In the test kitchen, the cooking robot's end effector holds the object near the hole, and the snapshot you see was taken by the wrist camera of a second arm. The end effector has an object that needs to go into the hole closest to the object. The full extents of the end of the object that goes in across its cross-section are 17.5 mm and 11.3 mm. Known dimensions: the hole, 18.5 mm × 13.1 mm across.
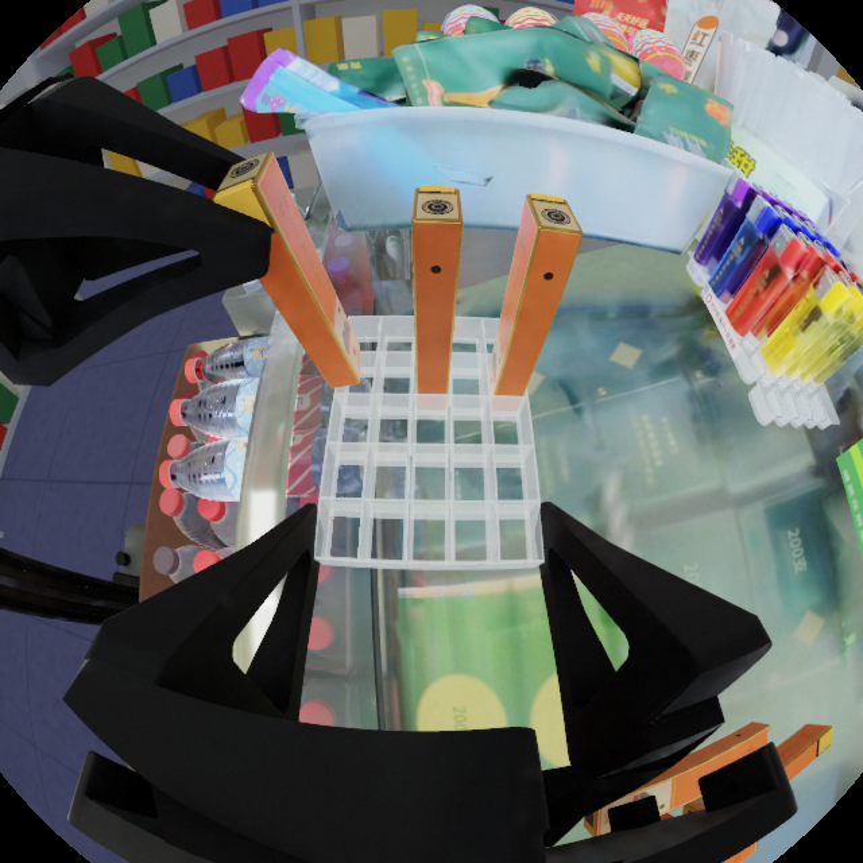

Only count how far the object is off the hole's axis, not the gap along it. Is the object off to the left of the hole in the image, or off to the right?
It's off to the left.
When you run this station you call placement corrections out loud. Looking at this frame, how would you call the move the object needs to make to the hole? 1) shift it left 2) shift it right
2
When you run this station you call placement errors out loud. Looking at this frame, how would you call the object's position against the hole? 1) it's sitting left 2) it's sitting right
1
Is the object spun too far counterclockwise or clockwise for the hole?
Counterclockwise
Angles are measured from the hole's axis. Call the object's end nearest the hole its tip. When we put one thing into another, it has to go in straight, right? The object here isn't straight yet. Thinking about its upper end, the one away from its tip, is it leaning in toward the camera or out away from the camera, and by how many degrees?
In toward the camera, 2 degrees.
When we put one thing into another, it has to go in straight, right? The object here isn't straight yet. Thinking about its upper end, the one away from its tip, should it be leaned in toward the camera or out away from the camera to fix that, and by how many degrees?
Out away from the camera, 2 degrees.
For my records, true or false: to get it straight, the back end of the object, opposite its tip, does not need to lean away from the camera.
False
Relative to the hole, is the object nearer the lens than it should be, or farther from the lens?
Farther
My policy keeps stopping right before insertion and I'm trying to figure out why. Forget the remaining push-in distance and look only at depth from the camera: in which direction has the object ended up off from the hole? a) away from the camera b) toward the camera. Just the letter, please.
a
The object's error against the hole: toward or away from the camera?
Away
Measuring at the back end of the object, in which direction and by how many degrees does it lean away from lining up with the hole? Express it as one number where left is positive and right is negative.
+8°
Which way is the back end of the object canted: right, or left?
It's canted left.
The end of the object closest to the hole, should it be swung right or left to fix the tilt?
It should be swung left.
